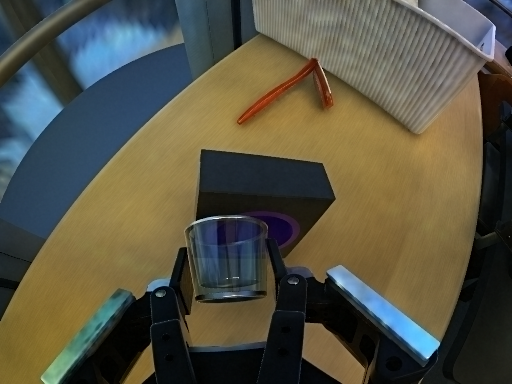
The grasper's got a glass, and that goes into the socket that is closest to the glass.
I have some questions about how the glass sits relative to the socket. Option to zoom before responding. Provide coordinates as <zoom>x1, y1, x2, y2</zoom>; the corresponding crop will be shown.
<zoom>90, 150, 320, 380</zoom>
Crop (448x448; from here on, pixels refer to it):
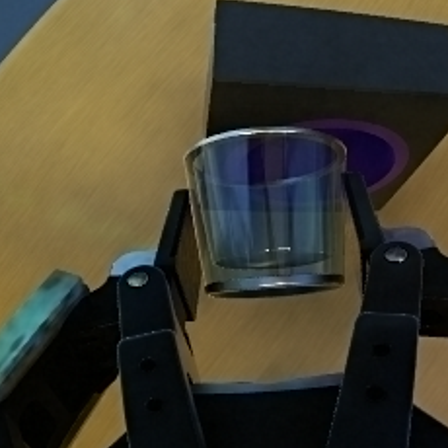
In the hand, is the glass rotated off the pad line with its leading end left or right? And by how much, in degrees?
0.9° right
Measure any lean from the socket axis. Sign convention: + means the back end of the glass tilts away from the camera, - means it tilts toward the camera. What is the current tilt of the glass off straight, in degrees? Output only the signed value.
+8.4
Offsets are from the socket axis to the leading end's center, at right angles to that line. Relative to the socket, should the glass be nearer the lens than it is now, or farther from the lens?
Farther
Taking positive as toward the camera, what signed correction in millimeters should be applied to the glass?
-20.4 mm
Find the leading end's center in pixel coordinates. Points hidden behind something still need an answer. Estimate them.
[265, 159]
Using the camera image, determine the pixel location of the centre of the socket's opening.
[316, 170]
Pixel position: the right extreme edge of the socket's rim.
[394, 162]
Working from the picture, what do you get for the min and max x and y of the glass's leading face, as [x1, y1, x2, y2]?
[183, 125, 346, 183]
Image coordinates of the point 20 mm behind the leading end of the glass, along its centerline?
[269, 223]
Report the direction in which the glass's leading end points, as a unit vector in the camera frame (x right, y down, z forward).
[-0.11, -0.87, 0.48]
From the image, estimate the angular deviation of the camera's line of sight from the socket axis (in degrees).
63.4
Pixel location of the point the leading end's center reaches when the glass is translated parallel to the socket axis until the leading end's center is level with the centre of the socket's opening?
[264, 145]
